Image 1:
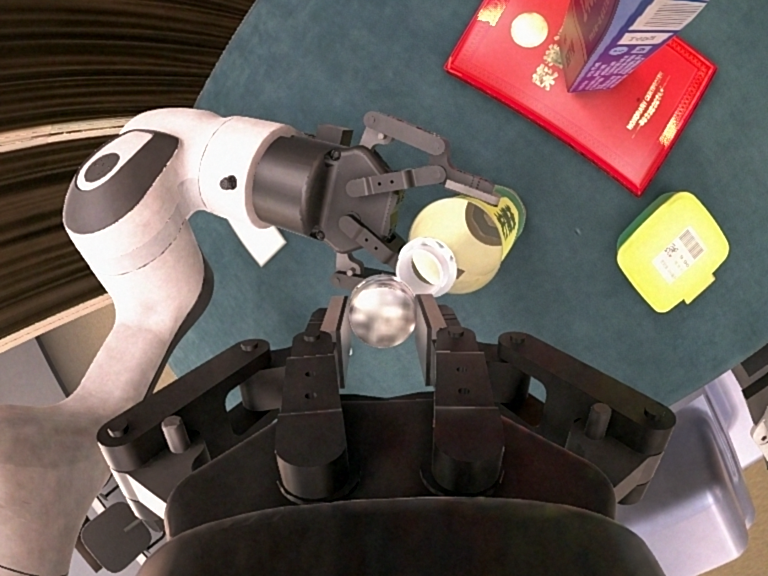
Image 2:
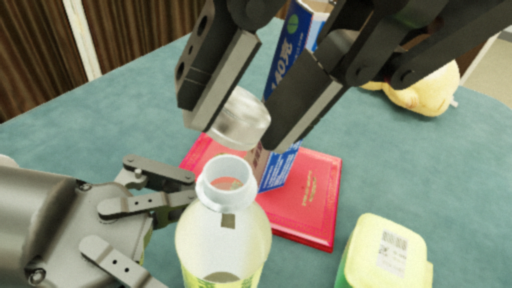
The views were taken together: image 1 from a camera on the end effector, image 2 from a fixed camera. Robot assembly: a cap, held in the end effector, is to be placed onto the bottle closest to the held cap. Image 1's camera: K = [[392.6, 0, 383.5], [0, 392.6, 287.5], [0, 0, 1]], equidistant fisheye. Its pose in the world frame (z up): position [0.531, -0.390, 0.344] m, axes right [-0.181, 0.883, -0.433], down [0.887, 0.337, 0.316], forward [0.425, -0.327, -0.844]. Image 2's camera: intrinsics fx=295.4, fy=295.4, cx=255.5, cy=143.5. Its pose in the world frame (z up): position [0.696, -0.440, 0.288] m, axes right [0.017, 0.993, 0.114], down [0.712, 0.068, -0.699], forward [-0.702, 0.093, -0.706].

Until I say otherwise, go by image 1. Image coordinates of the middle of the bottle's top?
(418, 274)
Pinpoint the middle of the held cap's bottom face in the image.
(382, 306)
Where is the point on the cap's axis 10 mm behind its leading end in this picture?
(382, 315)
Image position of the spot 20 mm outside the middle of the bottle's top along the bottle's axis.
(402, 286)
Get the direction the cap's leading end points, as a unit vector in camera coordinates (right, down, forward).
[-0.01, -0.30, 0.96]
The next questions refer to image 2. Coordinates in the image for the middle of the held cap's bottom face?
(226, 125)
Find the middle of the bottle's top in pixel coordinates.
(227, 172)
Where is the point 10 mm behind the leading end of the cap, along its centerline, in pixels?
(239, 106)
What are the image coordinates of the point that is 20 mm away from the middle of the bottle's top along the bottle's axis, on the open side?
(229, 144)
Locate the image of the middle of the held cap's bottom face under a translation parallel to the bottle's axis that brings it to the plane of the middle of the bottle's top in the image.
(223, 179)
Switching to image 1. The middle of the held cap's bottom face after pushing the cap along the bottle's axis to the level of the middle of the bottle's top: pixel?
(413, 281)
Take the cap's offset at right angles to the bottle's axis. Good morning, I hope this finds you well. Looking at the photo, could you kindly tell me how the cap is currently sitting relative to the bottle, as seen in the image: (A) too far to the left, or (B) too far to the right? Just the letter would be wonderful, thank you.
A
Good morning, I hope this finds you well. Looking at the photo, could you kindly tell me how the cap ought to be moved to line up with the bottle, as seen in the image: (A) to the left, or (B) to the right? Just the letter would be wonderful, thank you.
B
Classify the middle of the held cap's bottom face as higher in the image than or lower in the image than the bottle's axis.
lower
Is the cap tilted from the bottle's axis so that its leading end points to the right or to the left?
left
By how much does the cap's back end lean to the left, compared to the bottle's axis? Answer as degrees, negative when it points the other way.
-26
